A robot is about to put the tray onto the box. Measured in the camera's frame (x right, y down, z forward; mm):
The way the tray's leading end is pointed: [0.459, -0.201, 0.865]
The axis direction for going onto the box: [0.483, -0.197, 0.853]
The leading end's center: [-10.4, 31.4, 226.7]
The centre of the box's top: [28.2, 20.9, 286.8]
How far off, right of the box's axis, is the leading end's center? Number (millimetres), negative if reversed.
-4.3
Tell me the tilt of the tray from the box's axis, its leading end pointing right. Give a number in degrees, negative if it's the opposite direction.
-2
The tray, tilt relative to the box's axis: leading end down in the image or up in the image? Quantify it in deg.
0 degrees
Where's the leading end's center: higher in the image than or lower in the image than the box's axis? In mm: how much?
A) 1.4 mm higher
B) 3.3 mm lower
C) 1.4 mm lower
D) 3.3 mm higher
D
